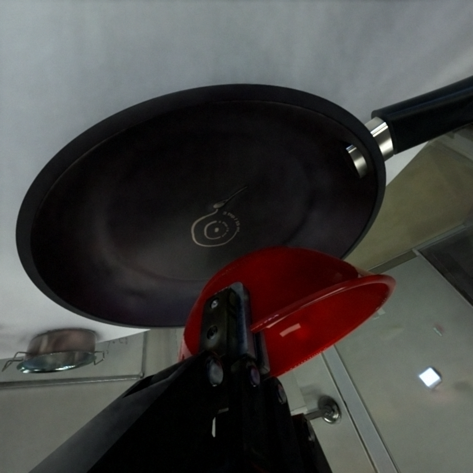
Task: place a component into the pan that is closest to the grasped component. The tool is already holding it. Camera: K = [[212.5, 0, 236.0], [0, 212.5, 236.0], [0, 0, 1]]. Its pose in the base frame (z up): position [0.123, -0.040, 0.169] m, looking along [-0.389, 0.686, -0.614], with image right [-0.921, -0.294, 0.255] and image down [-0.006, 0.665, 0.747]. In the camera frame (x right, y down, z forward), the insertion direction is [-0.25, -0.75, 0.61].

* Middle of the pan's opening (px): (230,267)
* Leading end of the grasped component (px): (253,286)
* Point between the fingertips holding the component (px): (231,296)
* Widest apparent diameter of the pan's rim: 353 px
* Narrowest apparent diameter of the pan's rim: 212 px
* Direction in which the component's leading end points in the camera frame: [-0.38, -0.67, 0.64]
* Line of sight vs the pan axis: 59.5°
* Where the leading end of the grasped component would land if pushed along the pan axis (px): (242,253)

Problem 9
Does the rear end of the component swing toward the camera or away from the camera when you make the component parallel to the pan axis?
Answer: Away

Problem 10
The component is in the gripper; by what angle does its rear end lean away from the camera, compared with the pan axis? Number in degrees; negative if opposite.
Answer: -2.7

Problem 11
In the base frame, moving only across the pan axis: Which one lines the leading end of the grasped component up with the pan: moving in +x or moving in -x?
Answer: +x

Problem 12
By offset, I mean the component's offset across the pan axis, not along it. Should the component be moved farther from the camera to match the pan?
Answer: Yes

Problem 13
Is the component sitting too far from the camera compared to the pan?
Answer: No

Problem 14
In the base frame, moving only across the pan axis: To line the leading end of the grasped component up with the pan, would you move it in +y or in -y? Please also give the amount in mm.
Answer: +y, 23.3 mm

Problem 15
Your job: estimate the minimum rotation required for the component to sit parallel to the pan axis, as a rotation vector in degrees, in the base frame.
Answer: [-6, 6, 0]

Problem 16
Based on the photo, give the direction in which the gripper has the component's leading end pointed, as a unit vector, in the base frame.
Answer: [0.10, 0.11, -0.99]
